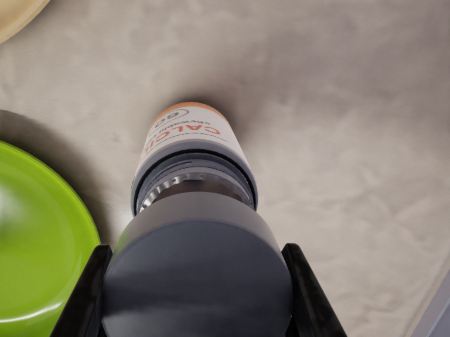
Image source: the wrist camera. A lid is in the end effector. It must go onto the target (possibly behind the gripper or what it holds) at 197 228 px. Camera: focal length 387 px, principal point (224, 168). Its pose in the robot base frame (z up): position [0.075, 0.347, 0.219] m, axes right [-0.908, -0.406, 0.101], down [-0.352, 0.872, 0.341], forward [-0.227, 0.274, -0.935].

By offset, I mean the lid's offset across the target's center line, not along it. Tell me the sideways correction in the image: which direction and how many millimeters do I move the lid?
Right, 0.7 mm

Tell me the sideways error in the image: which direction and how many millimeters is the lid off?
Left, 0.7 mm
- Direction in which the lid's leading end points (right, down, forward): [-0.07, -0.29, 0.95]
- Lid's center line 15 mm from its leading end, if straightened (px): (200, 304)

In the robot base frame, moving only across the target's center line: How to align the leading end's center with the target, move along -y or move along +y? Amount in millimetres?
-y, 2.1 mm
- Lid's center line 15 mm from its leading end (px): (198, 301)
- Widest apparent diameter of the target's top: 120 px
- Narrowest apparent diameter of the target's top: 105 px
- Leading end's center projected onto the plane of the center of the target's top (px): (195, 233)

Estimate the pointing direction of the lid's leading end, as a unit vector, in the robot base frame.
[-0.05, 0.04, -1.00]

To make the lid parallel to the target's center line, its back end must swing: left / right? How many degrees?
Right, 1 degree

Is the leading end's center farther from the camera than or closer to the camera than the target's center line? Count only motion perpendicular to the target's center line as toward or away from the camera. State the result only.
Farther

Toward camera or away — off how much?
2.0 mm away from the camera.

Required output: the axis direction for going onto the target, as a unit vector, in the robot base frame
[0.00, 0.00, -1.00]
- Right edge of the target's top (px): (256, 223)

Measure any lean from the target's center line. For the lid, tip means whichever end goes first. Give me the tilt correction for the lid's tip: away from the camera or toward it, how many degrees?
Toward the camera, 3°

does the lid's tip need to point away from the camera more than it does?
no
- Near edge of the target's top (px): (193, 172)
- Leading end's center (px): (197, 270)
